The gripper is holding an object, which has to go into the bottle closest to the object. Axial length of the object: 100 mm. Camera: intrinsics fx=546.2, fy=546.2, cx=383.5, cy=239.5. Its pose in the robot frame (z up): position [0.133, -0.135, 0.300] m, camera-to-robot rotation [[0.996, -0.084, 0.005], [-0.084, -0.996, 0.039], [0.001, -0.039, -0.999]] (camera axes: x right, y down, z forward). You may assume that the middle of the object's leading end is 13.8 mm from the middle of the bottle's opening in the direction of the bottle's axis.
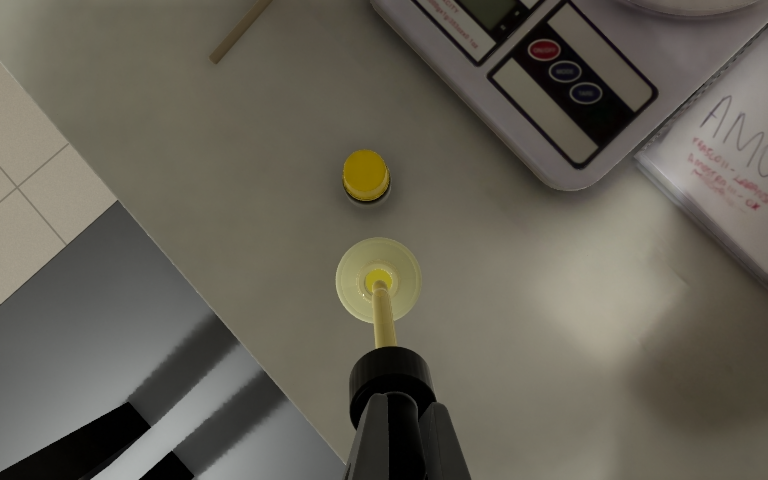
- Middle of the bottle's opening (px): (378,282)
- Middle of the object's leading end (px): (379,284)
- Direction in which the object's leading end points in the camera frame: [-0.06, -0.36, 0.93]
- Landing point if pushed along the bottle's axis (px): (379,283)
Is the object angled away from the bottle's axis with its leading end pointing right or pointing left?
Left
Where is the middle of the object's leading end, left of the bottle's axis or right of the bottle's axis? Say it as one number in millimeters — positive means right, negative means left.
0.5
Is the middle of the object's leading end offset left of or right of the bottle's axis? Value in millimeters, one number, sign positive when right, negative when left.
0.5
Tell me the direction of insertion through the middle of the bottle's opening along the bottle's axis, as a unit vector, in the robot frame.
[0.00, 0.00, -1.00]
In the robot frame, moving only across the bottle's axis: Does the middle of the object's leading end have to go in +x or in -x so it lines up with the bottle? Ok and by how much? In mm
-x, 0.5 mm
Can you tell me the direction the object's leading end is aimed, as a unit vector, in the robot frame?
[-0.02, 0.40, -0.91]
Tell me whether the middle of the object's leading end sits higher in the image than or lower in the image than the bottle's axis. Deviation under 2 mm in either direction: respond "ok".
ok
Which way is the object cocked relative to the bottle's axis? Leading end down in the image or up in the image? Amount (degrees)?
Up, 24 degrees
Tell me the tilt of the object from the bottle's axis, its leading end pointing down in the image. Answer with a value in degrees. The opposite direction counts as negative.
-24
